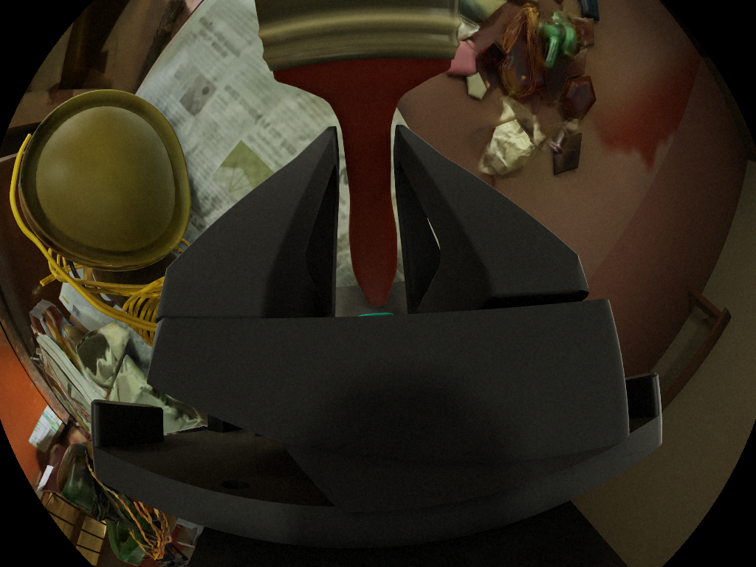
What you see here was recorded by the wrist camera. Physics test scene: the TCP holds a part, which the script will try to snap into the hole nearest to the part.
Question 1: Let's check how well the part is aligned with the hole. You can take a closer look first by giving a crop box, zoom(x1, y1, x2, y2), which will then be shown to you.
zoom(290, 200, 470, 380)
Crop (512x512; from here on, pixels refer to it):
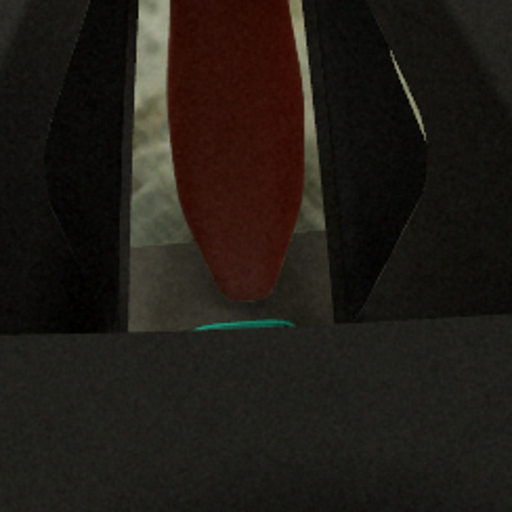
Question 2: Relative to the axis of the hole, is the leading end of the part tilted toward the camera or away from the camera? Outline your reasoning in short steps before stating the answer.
If it were straight, the part would be seen about 38° from end-on
It's seen about 30° from end-on
Its tail end leans 38 - 30 = 8° toward the camera, so its leading end points away from the camera
Answer: Away
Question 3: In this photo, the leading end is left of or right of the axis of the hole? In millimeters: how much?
Right, 2.1 mm
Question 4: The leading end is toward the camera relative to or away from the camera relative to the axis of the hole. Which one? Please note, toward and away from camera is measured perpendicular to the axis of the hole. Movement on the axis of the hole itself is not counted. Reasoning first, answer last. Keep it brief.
Leading end at (247, 295), hole at (242, 345)
Gap along the axis ≈ 3.2 mm
Pushed straight in, it lands at (248, 304)
Its miss has a component of 40.3 px away from the camera
Scale that way ≈ 3.62 px/mm
Offset = 40.3 / 3.62 = 11.1 mm
Answer: Away
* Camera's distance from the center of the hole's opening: 17.3 cm
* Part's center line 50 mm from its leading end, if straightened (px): (234, 123)
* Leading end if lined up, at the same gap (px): (241, 337)
